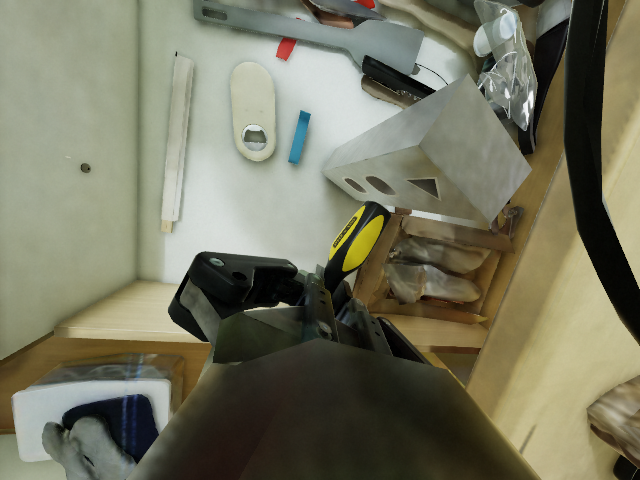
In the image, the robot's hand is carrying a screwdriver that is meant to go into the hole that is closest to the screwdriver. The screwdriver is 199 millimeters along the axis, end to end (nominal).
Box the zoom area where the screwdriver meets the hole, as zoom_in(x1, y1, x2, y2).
zoom_in(270, 150, 450, 330)
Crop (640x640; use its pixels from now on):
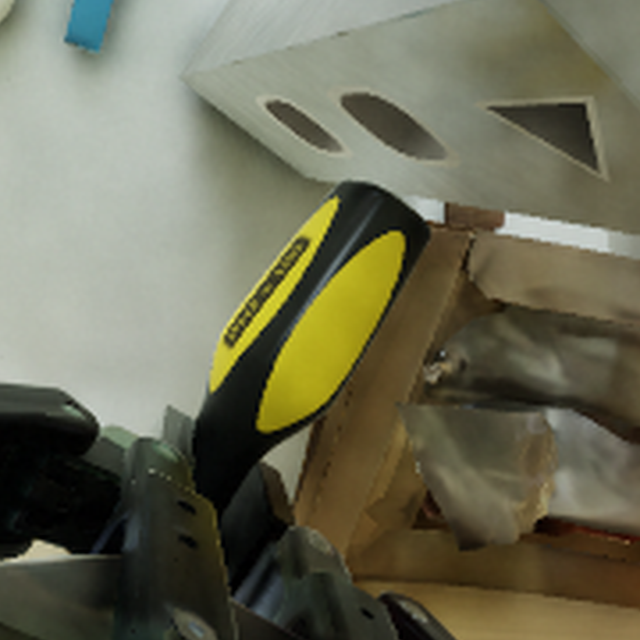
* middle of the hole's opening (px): (391, 127)
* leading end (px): (391, 198)
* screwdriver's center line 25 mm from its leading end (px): (327, 291)
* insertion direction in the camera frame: [0.56, -0.82, -0.09]
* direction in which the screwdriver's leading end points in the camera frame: [0.55, -0.83, -0.10]
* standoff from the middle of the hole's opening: 17.3 mm
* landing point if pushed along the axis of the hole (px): (437, 133)
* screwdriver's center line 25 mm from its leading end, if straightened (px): (326, 291)
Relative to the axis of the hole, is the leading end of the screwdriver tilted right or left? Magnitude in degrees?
1 degree left
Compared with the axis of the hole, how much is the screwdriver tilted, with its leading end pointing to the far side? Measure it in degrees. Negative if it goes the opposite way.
0
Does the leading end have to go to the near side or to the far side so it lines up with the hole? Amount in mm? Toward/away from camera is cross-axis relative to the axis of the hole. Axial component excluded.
Unclear from this view: somewhere between 10.0 mm to the far side and 23.0 mm to the far side. I'd look again from closer, or from another side.
